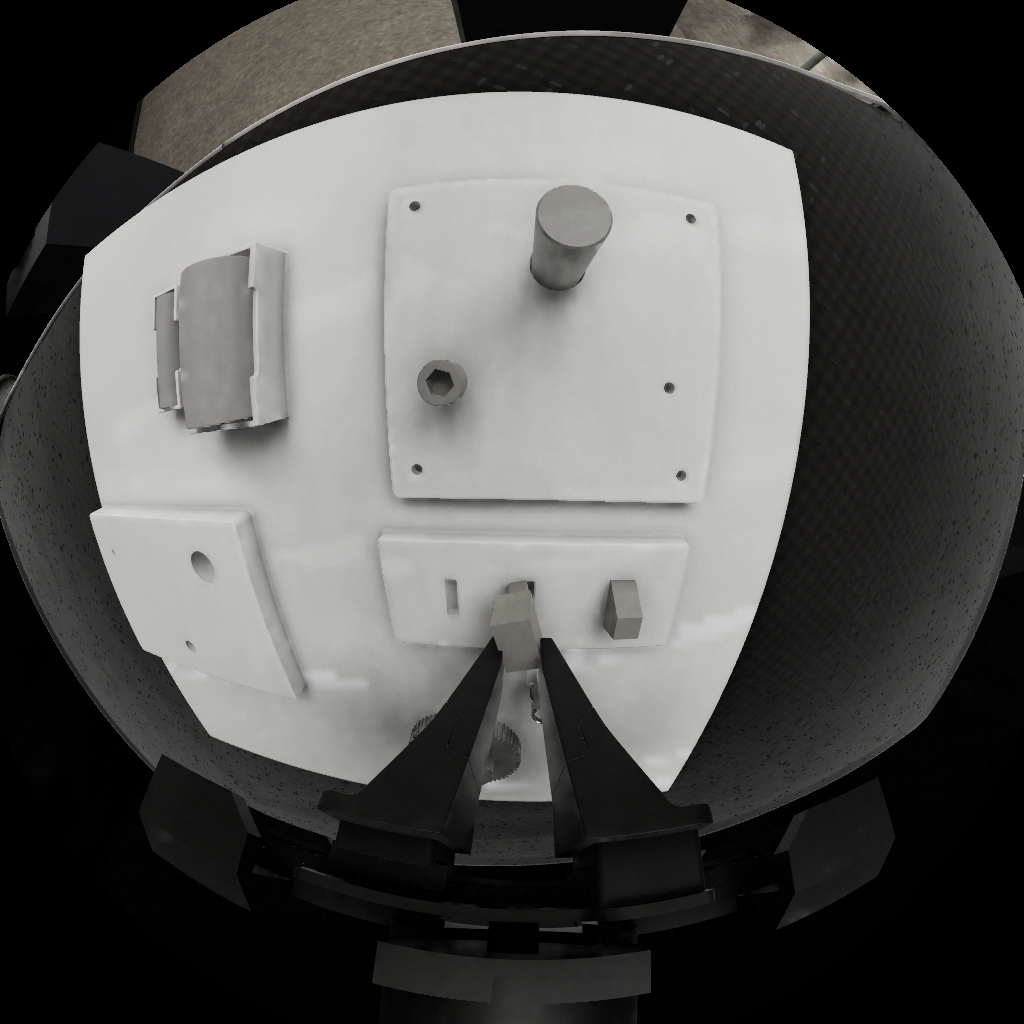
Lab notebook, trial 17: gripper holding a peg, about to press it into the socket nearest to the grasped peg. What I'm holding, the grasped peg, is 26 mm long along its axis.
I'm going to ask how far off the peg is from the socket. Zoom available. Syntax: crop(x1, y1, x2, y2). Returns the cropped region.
crop(440, 530, 590, 680)
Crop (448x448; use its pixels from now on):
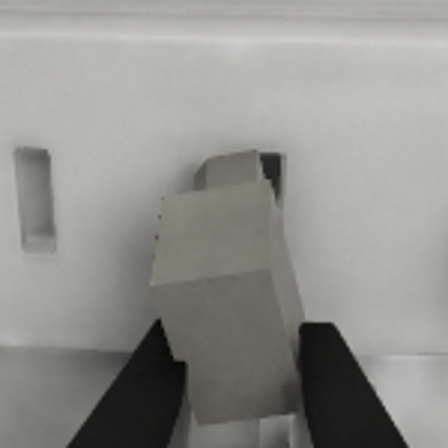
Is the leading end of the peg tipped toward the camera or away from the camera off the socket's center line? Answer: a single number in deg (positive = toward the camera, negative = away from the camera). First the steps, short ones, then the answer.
Leading end at (239, 209)
20 mm back along its center line: (233, 316)
If it were straight, that would be at (236, 312)
The difference has a component of 4.2 px away from the camera
At about 7.02 px/mm, that's 4.2 / 7.02 = 0.6 mm
Its tail end leans asin(0.6 / 20) = 2° that way, so its leading end points toward the camera
So: 2
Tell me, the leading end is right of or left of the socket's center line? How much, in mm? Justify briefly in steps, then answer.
Leading end at (239, 209), socket at (242, 216)
Gap along the axis ≈ 3.9 mm
Pushed straight in, it lands at (239, 192)
Its miss has a component of 3.5 px left
Scale that way ≈ 7.91 px/mm
Offset = 3.5 / 7.91 = 0.4 mm
So: 0.4 mm left
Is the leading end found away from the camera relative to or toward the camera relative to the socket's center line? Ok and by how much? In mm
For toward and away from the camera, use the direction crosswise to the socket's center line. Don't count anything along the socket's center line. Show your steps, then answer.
Leading end at (239, 209), socket at (242, 216)
Gap along the axis ≈ 3.9 mm
Pushed straight in, it lands at (239, 192)
Its miss has a component of 23.9 px toward the camera
Scale that way ≈ 6.5 px/mm
Offset = 23.9 / 6.5 = 3.7 mm
So: 3.7 mm toward
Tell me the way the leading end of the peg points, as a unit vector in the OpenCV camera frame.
[0.05, -0.39, 0.92]
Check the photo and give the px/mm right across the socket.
7.9
